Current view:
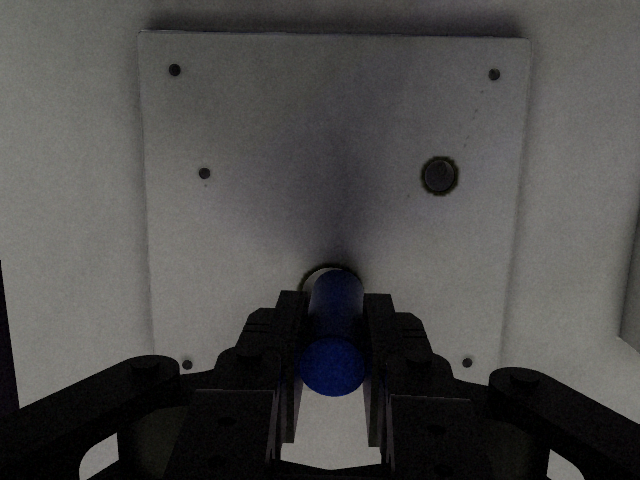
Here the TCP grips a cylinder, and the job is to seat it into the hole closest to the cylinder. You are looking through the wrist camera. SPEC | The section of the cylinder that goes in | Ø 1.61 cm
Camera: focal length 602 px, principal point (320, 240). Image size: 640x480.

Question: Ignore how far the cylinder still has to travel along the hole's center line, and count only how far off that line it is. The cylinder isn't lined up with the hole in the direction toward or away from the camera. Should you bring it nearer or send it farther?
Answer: Farther
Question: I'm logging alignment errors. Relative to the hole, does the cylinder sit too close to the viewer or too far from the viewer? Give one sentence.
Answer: It sits too close to the viewer.
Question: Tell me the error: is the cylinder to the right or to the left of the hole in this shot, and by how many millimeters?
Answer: To the right, 2.4 millimeters
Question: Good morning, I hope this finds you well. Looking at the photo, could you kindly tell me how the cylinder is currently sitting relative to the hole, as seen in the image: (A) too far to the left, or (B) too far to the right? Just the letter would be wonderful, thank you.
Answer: B
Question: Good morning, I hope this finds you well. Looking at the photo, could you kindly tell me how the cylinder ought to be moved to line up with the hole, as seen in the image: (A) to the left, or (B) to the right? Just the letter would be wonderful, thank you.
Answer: A
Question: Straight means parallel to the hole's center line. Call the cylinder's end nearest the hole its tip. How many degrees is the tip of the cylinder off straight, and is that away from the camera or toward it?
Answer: 1.8°, away from the camera
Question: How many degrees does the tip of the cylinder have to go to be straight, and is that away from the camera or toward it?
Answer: 1.8°, toward the camera
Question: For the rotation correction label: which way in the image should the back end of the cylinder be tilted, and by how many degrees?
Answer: Right, 5.3°
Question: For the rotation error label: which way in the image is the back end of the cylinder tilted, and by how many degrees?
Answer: Left, 5.3°
